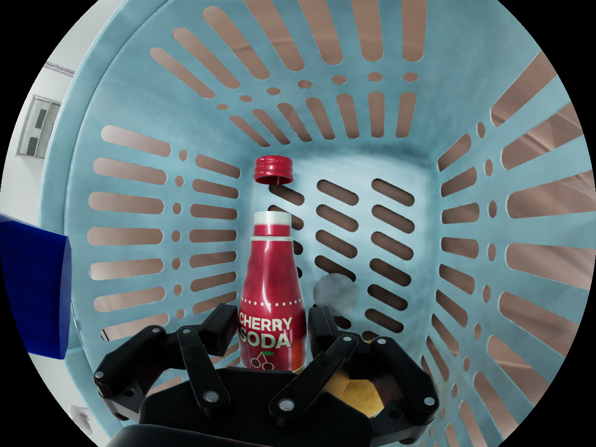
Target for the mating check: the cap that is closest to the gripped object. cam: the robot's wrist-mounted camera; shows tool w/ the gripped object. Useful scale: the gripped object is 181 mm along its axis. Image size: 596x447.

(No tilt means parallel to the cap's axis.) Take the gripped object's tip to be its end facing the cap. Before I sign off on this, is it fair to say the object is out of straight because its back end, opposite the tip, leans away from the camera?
No
